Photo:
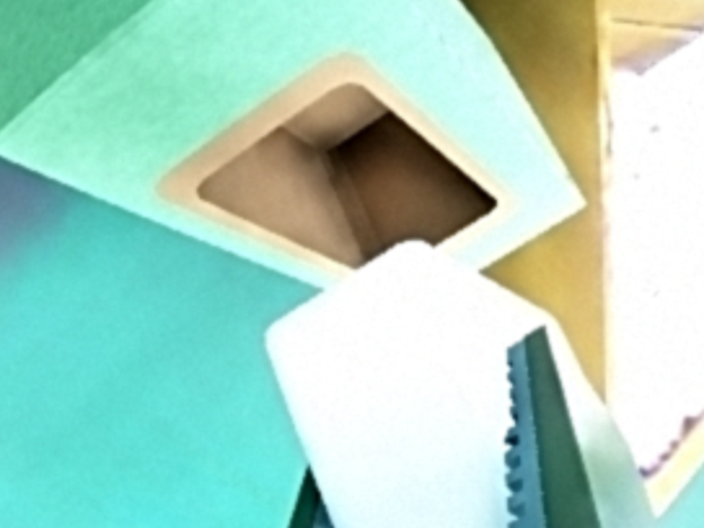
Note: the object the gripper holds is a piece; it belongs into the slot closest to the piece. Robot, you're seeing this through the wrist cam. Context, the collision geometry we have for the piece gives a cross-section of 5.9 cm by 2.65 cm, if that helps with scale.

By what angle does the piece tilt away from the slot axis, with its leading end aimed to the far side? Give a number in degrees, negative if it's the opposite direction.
+0.7

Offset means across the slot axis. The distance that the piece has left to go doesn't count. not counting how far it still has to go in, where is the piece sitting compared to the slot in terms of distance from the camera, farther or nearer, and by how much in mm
nearer, 2.9 mm

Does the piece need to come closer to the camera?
No.

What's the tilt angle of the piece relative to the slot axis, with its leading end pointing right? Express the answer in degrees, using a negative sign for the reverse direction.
+0.4
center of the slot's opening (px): [367, 199]
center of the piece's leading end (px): [425, 317]
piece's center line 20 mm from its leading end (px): [476, 431]
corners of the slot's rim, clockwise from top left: [186, 192], [351, 75], [503, 205], [379, 281]
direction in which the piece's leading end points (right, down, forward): [-0.39, -0.82, 0.42]
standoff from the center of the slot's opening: 25.0 mm
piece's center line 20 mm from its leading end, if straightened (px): [477, 431]
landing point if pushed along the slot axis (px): [367, 190]
